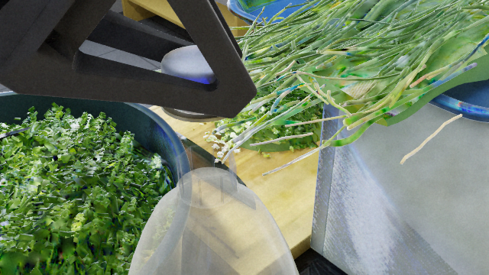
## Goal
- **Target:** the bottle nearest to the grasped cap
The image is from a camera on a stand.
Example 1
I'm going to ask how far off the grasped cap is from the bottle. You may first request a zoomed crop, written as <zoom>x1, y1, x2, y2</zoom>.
<zoom>70, 50, 290, 270</zoom>
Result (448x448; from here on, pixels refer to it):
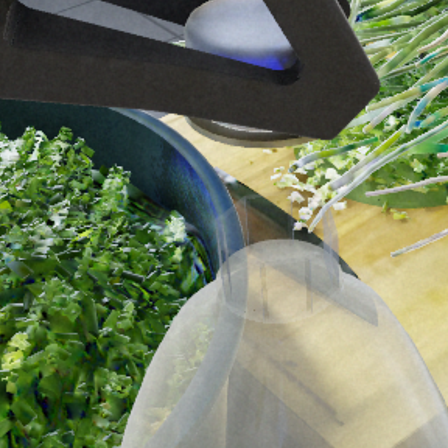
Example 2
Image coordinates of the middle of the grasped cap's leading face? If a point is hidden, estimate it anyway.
[268, 105]
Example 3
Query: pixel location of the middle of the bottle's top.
[276, 226]
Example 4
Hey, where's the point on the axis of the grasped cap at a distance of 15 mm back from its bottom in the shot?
[265, 33]
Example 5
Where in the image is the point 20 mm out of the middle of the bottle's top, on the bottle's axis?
[271, 145]
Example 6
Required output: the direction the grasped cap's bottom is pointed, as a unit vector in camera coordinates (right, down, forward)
[-0.01, 0.85, 0.53]
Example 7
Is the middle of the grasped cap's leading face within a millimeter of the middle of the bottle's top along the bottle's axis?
No
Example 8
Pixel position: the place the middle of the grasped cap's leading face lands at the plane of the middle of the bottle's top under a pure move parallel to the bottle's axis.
[275, 214]
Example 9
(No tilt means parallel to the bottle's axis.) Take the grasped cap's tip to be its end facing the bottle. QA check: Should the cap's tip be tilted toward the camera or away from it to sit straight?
The tip should be tilted 4° away from the camera.
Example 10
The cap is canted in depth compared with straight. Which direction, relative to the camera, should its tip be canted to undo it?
Away from the camera
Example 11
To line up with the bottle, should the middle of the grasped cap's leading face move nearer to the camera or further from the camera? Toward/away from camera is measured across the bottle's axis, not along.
Nearer
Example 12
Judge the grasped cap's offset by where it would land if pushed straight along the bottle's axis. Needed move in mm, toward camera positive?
4 mm
